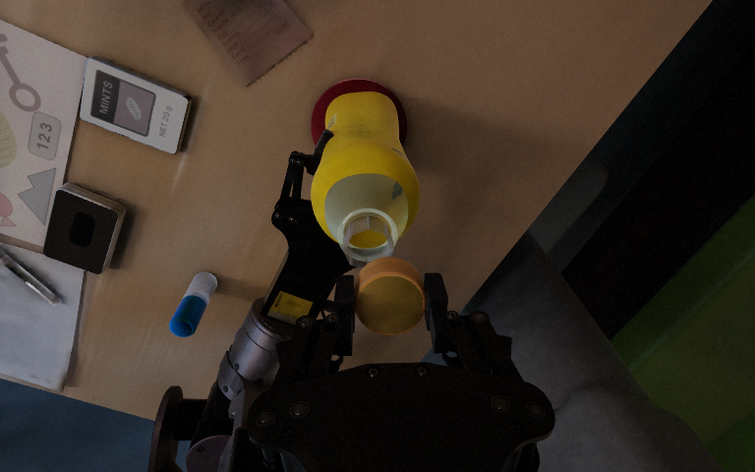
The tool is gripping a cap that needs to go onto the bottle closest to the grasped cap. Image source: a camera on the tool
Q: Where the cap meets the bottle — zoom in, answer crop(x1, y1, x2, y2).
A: crop(300, 220, 440, 360)
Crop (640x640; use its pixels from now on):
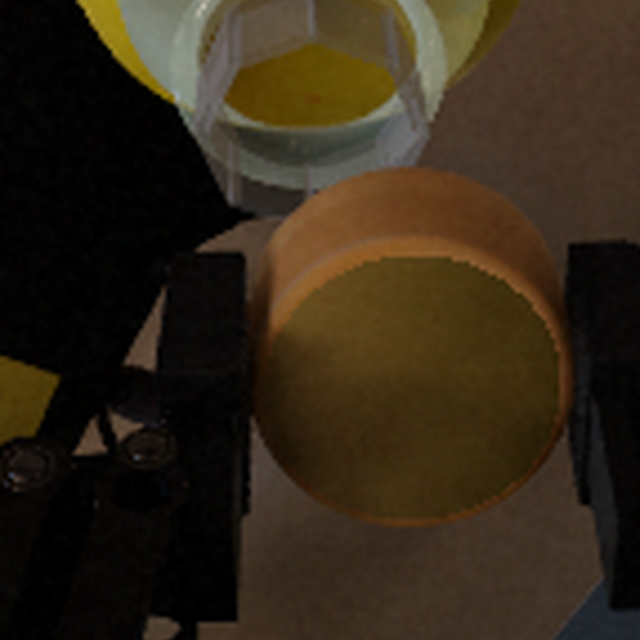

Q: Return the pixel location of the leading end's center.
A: [405, 311]

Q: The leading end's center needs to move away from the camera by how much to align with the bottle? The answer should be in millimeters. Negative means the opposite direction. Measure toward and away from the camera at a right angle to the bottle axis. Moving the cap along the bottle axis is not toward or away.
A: -5

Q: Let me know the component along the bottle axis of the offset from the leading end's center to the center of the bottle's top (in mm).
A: 26

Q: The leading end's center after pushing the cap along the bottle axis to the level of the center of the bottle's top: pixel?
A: [388, 167]

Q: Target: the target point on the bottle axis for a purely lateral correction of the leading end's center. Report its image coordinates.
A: [320, 276]

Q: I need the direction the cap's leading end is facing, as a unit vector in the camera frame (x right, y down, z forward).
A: [-0.02, -0.34, 0.94]

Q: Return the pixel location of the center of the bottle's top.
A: [312, 134]

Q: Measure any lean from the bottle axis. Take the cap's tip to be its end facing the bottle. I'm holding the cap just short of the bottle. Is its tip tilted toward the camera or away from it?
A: Away from the camera.

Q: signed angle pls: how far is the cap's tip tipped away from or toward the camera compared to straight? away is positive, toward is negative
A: +10.6°
